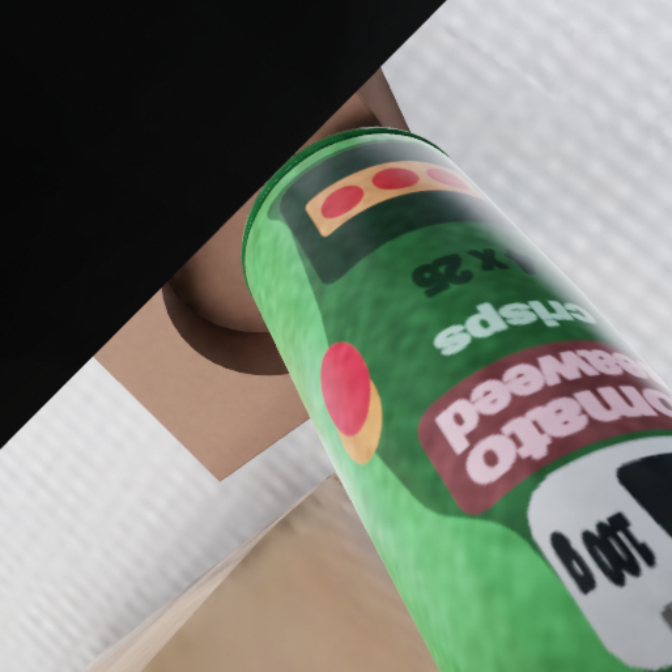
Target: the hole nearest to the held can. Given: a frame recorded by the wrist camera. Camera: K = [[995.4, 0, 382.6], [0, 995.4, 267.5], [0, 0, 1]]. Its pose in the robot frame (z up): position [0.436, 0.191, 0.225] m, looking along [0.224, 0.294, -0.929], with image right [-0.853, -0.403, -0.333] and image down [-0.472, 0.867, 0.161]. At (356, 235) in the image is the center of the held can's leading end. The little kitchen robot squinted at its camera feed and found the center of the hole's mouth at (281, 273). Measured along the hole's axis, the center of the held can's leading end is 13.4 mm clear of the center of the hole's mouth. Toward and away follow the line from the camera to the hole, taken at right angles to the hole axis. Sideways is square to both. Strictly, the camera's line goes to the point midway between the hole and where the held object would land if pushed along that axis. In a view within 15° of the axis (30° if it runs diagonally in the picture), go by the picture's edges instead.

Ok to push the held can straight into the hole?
No. Tilt the held can's rear end 4° left and 8° closer to the camera, pivoting on its leading end. Shift the held can 24 mm left and 8 mm farther from the camera. Then slide it straight in.
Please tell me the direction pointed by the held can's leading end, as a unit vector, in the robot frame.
[0.71, -0.06, -0.70]
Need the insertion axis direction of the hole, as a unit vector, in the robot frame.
[0.60, 0.00, -0.80]
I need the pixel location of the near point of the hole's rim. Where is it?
(232, 172)
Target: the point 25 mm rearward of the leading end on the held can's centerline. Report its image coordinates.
(387, 280)
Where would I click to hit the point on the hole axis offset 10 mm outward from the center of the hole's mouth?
(286, 288)
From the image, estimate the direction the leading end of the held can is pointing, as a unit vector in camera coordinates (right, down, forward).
[-0.34, -0.50, 0.80]
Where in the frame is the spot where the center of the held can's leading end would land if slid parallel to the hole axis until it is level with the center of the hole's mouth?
(347, 218)
